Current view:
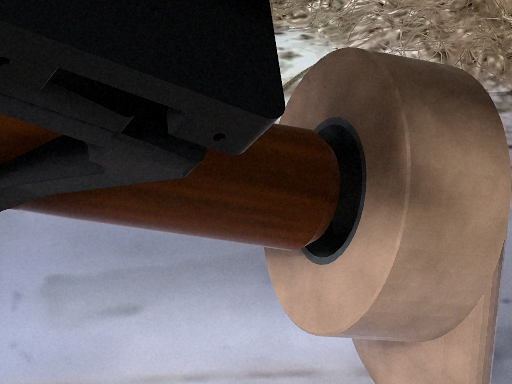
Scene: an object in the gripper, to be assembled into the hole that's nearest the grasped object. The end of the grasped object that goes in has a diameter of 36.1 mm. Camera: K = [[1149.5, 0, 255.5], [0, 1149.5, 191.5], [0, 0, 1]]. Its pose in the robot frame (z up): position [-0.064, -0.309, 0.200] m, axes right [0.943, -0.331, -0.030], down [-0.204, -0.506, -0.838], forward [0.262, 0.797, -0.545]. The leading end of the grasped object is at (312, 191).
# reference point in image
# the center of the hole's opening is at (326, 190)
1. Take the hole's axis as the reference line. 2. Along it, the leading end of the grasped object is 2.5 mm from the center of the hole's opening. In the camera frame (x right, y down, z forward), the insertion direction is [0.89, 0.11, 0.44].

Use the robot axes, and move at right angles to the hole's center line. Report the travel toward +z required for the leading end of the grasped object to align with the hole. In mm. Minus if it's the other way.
2
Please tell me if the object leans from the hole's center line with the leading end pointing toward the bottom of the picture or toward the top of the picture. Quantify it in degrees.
2° down
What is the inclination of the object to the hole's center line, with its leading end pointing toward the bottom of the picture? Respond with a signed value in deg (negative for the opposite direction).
2
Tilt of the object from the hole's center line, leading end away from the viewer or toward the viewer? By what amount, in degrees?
1° away
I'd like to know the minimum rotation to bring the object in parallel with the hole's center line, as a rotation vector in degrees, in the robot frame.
[0, -2, 0]
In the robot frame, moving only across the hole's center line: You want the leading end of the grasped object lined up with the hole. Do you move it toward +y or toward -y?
-y
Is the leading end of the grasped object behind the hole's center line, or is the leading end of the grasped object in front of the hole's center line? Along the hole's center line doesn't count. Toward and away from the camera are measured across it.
Behind
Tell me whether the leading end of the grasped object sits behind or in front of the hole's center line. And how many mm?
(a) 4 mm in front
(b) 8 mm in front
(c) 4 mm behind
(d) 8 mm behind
c
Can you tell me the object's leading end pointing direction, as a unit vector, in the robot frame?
[0.92, 0.00, -0.38]
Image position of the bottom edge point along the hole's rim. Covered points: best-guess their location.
(318, 257)
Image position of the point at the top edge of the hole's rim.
(335, 124)
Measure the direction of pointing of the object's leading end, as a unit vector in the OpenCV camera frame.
[0.88, 0.13, 0.45]
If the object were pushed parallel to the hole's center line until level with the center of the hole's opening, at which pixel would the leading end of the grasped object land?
(320, 192)
